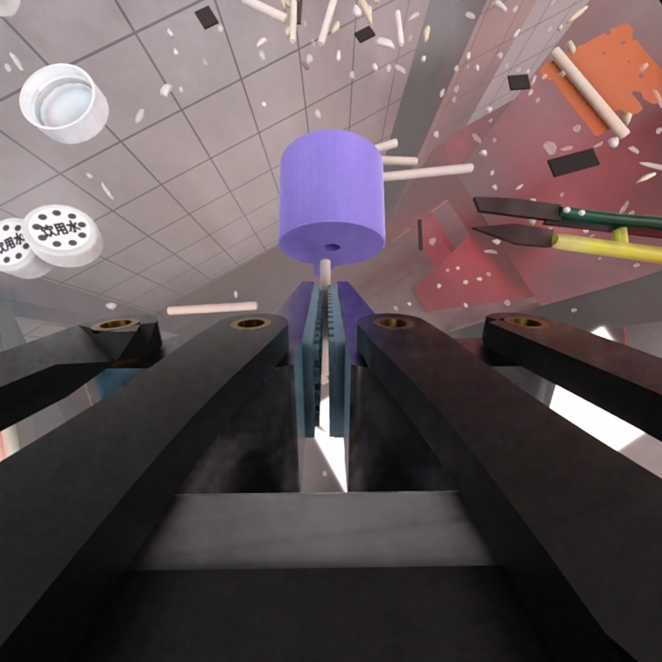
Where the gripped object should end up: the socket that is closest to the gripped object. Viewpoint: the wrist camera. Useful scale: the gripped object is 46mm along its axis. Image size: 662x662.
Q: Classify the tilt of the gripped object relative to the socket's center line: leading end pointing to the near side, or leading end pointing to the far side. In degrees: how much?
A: 5° to the near side
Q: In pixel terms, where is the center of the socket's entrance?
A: (331, 247)
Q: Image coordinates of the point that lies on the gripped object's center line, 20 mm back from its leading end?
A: (325, 309)
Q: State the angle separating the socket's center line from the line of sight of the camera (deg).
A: 66
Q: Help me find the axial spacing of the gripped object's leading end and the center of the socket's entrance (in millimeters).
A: 5.1
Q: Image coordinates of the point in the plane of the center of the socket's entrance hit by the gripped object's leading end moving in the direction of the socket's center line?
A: (325, 247)
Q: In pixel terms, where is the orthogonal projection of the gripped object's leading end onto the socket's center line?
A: (331, 259)
